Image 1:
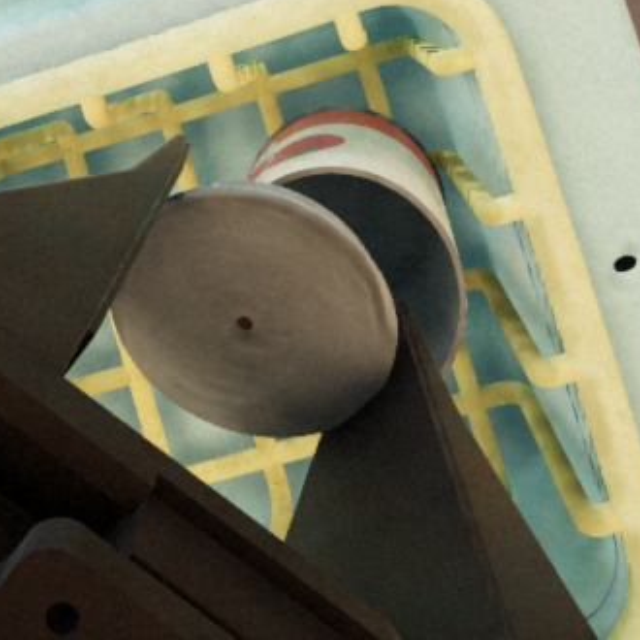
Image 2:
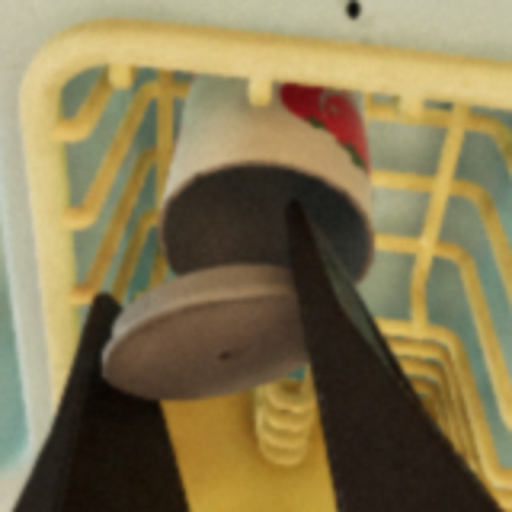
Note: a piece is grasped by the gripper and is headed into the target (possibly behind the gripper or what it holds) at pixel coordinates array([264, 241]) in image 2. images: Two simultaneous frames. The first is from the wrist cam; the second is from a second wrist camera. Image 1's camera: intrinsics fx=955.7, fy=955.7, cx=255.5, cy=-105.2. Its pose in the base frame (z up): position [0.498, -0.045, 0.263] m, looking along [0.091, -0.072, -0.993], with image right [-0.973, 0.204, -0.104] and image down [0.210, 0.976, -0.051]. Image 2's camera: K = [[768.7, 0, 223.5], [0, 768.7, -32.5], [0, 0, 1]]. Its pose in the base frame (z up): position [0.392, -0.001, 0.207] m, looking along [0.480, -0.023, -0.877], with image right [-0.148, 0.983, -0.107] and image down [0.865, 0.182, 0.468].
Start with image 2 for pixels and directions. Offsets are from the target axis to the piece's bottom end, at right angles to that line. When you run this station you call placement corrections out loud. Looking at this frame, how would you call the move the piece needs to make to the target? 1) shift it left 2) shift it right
2
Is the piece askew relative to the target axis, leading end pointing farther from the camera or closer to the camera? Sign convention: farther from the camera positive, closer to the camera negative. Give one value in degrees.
-13
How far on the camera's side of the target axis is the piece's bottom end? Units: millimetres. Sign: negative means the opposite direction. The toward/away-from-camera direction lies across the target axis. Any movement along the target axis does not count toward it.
-10.6
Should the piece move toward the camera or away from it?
toward
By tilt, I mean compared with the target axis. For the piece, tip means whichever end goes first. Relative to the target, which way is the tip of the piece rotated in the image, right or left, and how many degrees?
Left, 17 degrees
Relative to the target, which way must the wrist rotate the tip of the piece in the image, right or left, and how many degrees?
Right, 17 degrees
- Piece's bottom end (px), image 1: (257, 289)
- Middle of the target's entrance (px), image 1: (335, 296)
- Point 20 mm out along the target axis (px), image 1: (332, 344)
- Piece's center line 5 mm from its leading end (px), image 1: (250, 311)
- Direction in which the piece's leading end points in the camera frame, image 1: [0.23, -0.29, 0.93]
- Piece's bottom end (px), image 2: (217, 315)
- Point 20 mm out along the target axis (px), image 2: (257, 328)
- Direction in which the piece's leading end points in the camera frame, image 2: [-0.17, -0.66, 0.73]
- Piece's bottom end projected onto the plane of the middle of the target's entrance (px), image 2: (223, 272)
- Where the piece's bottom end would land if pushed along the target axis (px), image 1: (263, 268)
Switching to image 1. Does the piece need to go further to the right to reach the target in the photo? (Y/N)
Y
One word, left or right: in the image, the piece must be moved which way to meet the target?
right
